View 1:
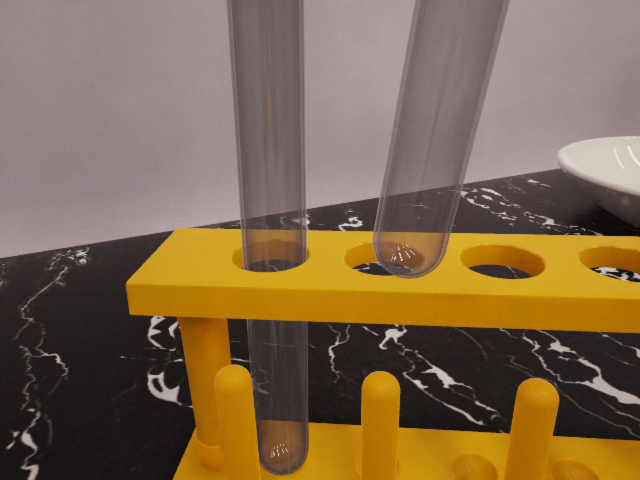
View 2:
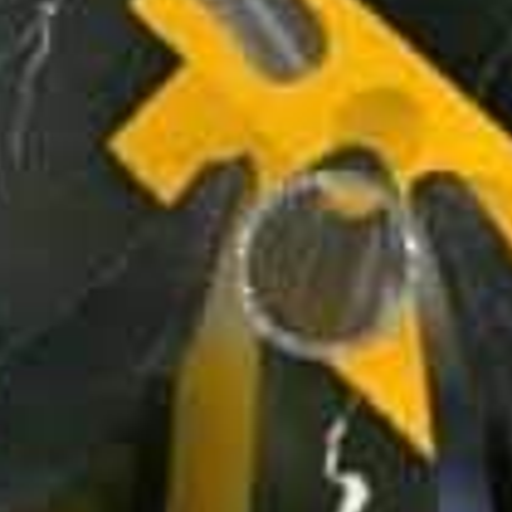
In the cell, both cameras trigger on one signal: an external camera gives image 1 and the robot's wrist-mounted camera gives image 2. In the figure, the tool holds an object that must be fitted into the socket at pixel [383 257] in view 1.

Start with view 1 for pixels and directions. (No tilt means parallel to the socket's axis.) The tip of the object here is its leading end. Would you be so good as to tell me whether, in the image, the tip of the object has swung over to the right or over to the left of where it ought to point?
It has swung 8° over to the left.
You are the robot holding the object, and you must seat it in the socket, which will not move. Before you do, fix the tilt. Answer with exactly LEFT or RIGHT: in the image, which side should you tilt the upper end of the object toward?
LEFT
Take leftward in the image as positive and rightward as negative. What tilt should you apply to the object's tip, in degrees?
-8°
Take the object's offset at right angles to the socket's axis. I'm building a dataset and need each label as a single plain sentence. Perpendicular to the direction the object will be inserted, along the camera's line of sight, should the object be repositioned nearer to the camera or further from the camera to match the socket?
It should be repositioned further from the camera.
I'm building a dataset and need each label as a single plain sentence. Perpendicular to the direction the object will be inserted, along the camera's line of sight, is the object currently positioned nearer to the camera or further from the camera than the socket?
It is positioned nearer to the camera.
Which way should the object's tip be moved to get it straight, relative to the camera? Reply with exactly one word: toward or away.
toward
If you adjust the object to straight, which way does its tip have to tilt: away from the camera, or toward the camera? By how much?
Toward the camera, 3 degrees
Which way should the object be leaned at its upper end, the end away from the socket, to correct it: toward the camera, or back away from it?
Back away from it
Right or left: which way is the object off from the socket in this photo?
It's off to the right.
